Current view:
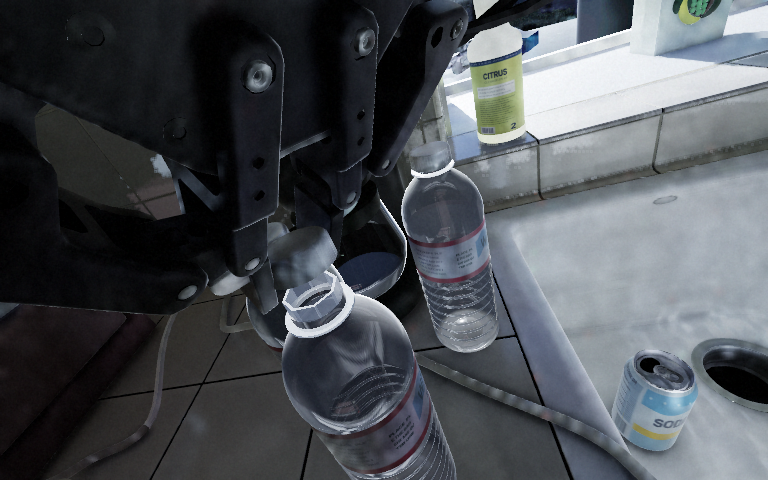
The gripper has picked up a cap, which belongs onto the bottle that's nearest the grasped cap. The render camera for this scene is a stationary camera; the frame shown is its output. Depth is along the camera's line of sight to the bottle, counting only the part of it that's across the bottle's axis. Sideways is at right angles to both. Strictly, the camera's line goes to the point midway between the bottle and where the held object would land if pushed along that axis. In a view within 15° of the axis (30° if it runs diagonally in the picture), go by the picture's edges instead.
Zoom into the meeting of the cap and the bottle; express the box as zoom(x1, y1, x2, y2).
zoom(230, 220, 370, 360)
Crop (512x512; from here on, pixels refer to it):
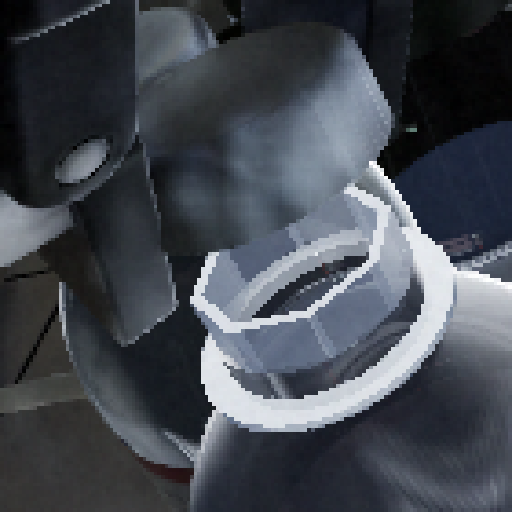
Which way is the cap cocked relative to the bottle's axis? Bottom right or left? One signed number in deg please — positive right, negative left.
0
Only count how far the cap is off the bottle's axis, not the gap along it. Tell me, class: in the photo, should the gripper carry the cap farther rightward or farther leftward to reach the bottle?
It should carry it farther leftward.
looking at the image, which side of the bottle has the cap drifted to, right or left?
right
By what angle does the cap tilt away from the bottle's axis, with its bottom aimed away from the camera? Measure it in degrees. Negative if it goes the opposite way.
-6
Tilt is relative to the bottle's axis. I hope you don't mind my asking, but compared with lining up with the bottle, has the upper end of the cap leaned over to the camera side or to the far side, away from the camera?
Far side
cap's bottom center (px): [268, 170]
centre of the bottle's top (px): [291, 252]
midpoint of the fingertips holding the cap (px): [216, 182]
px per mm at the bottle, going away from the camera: 4.9
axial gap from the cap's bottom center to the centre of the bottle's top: 10.8 mm
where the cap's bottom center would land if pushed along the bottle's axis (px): [306, 241]
